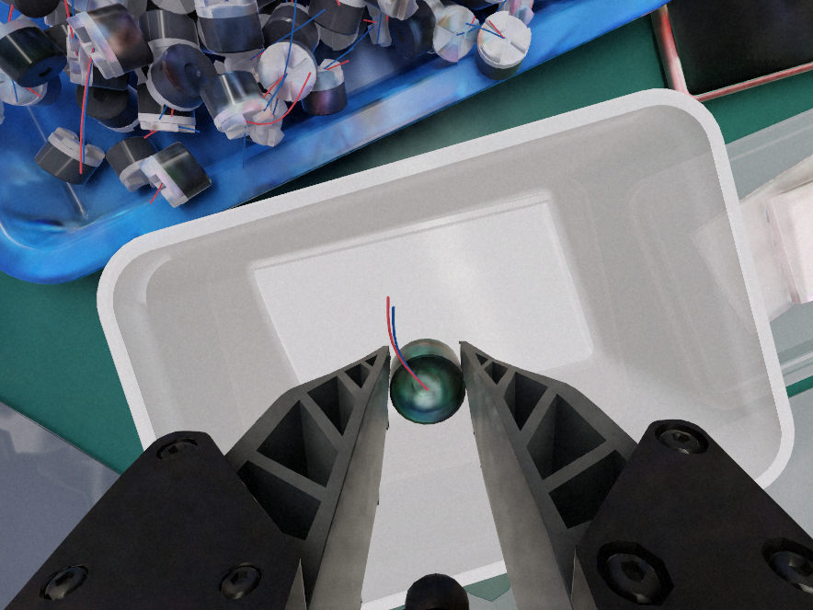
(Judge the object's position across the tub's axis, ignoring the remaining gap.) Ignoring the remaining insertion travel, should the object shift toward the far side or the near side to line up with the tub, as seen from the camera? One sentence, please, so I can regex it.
It should shift toward the far side.

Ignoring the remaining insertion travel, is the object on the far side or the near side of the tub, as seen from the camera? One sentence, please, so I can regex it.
It is on the near side.

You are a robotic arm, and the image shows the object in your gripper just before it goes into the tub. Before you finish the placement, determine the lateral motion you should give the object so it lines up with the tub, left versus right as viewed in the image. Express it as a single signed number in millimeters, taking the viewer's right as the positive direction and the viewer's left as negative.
+8.8 mm

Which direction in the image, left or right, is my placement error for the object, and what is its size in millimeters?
Left, 8.8 mm

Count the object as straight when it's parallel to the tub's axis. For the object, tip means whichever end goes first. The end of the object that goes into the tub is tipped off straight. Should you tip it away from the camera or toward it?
away
